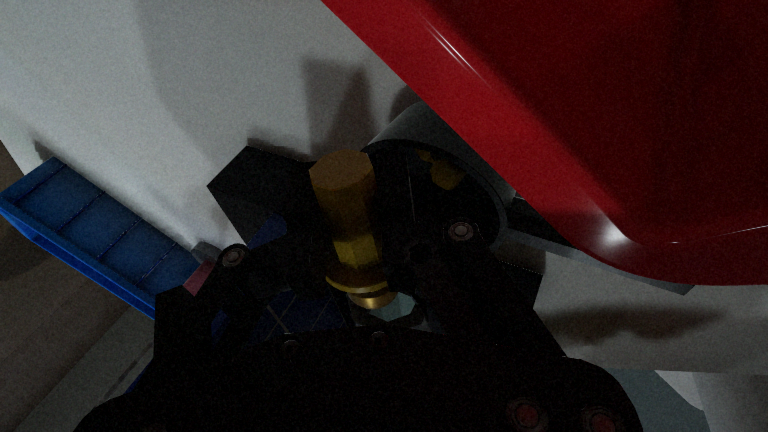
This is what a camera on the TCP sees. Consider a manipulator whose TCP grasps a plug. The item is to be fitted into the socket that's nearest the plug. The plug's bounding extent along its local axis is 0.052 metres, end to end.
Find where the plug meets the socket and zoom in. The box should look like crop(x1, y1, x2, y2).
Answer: crop(240, 100, 500, 360)
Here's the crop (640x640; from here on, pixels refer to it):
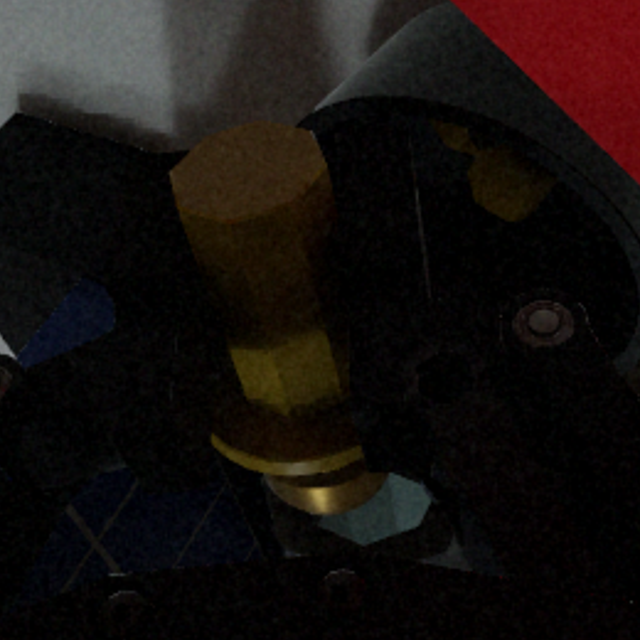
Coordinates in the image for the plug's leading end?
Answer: (334, 468)
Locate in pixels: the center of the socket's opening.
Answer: (367, 471)
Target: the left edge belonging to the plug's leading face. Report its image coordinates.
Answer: (276, 483)
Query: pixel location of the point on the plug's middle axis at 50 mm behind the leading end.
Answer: (250, 182)
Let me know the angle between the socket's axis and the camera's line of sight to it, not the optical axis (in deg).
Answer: 28.8°
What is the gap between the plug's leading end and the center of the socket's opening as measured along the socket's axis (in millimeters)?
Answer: 3.9 mm
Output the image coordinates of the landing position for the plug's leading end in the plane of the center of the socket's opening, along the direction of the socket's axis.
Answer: (337, 482)
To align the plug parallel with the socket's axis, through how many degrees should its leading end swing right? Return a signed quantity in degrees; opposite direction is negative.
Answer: -0.6
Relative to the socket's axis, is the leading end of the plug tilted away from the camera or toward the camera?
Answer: Toward
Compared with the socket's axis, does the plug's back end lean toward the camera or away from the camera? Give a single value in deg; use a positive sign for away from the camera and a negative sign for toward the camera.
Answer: 6.4
